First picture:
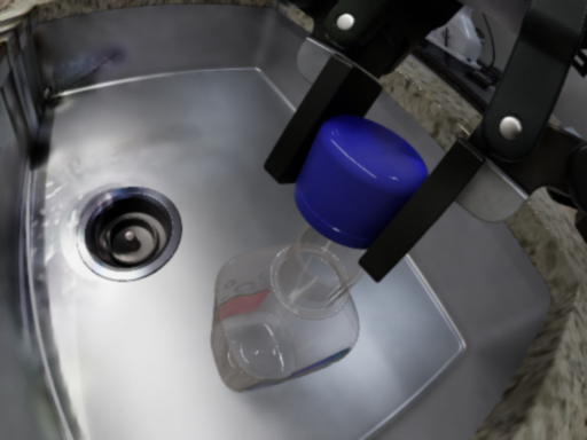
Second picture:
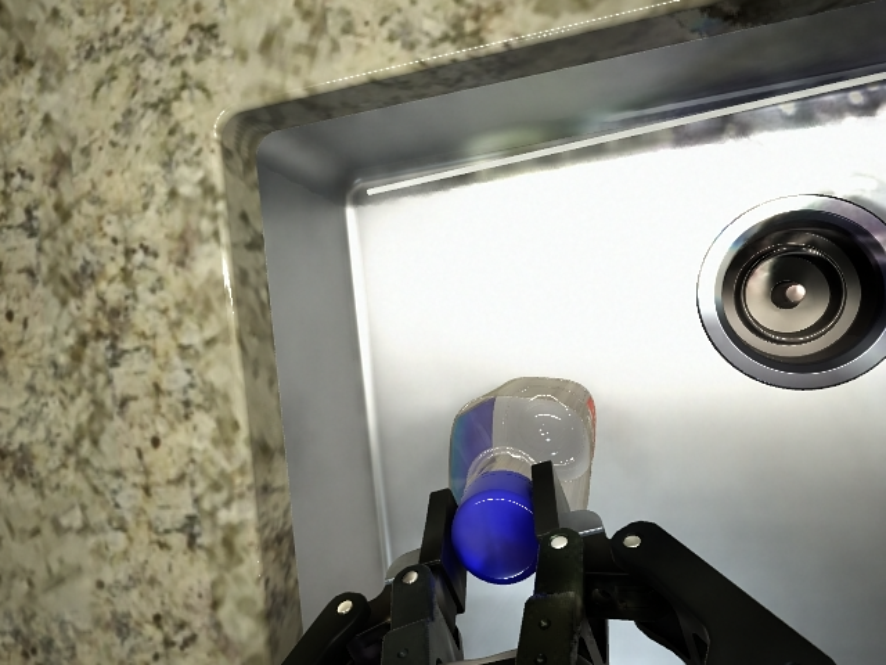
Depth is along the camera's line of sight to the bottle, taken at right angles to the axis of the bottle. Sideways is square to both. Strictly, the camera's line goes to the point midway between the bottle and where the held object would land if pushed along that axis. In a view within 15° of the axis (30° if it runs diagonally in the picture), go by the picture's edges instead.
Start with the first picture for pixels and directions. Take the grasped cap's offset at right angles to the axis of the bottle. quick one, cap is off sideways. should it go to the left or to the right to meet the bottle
to the right
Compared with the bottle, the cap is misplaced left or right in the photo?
Left
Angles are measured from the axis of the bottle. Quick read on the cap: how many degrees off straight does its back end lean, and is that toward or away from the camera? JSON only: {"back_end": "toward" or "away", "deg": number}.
{"back_end": "away", "deg": 6}
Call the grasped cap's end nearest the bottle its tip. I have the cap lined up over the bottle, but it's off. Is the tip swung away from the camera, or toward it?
Toward the camera.
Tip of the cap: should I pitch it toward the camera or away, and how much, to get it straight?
Away, 6°
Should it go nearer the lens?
Yes
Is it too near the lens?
No
